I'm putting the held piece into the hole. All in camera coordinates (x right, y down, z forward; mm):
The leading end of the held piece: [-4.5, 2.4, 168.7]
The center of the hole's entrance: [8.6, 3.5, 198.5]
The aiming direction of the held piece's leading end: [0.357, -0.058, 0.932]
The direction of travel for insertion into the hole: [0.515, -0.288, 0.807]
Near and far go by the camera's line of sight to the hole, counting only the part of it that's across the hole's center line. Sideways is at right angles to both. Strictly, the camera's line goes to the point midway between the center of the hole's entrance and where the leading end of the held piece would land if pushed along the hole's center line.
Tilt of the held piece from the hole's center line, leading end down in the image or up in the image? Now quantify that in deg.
down, 7°

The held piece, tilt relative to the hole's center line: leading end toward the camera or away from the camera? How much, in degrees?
away, 16°

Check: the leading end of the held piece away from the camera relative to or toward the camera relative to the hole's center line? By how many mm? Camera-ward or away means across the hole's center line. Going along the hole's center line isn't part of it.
toward, 9.1 mm

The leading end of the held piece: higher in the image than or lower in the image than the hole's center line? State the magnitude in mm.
higher, 7.0 mm
